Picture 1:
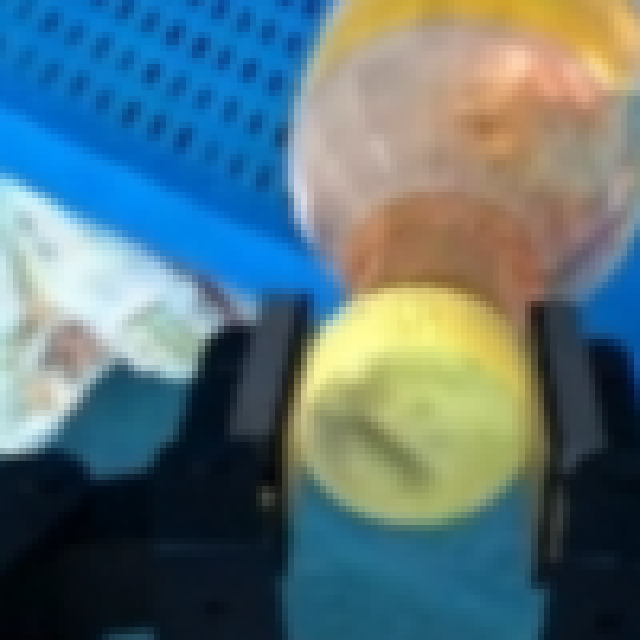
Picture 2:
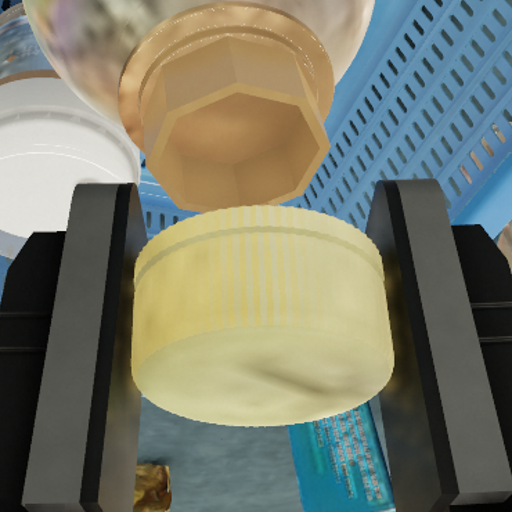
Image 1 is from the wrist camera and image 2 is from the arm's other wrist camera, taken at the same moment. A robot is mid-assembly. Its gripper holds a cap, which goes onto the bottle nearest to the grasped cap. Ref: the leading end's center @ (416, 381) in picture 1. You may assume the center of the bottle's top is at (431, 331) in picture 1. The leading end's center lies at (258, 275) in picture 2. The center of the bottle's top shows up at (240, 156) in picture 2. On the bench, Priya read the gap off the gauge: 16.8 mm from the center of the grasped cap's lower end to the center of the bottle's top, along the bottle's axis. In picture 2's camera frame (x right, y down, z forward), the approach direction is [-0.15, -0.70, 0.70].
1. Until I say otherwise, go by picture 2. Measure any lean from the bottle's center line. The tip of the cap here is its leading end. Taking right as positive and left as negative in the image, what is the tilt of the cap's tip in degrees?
7.9°
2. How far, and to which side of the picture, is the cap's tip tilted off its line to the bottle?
7.9° to the right
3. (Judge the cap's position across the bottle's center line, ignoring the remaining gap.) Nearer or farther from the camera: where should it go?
nearer
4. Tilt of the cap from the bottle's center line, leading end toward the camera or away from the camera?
Toward
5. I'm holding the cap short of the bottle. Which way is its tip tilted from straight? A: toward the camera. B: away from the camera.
A
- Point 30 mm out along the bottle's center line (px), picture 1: (401, 472)
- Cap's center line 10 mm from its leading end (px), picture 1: (416, 423)
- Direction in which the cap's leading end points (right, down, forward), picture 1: [0.04, -0.28, 0.96]
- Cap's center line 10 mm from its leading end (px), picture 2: (260, 350)
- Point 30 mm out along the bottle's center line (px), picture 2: (277, 346)
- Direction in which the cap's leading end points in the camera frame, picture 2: [-0.03, -0.80, 0.60]
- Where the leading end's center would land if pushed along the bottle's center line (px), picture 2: (240, 180)
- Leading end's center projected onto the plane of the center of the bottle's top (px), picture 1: (432, 307)
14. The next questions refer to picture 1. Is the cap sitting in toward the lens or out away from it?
in
